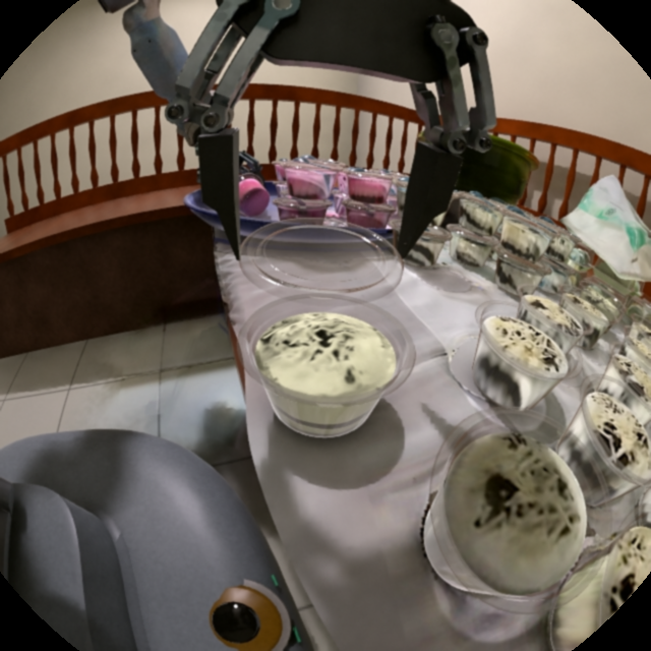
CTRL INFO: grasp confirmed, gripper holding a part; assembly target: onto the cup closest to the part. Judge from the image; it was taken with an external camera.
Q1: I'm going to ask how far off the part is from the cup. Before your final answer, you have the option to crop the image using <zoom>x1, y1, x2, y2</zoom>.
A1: <zoom>110, 180, 480, 550</zoom>
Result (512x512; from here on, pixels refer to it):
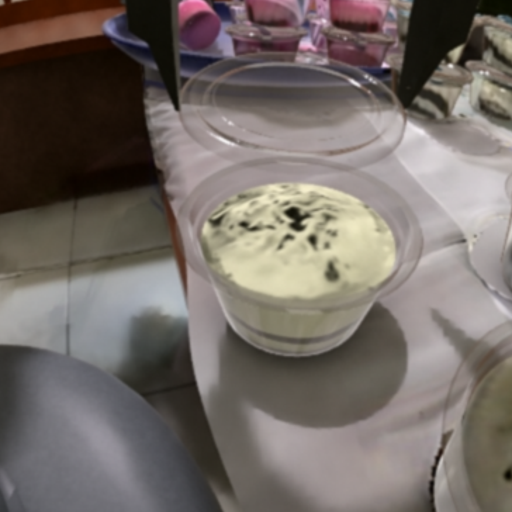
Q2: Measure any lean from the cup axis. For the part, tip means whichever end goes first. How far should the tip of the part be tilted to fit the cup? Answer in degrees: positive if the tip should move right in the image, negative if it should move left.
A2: +2°
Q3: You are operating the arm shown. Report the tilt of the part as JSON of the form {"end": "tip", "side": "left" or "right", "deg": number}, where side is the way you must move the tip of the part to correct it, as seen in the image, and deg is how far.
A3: {"end": "tip", "side": "right", "deg": 2}
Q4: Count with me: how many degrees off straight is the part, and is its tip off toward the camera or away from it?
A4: 9 degrees, away from the camera.
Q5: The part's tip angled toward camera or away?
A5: away
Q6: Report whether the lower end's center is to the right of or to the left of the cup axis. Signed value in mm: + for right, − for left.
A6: -5.5
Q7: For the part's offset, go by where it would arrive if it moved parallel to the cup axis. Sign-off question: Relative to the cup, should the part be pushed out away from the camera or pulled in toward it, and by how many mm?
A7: In toward the camera, 31.4 mm
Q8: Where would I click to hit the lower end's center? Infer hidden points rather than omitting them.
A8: (293, 103)
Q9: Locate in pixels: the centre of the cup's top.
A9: (301, 214)
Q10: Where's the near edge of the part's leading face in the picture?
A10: (284, 173)
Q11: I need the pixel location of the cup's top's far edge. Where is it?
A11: (303, 156)
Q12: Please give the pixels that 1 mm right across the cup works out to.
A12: 3.1
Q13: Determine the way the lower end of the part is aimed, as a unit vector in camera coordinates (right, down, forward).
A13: [-0.10, 0.73, 0.68]
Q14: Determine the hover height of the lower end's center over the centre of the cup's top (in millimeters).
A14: 25.5
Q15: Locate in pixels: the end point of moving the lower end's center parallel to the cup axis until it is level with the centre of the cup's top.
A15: (289, 165)
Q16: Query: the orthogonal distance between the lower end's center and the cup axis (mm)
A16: 31.9
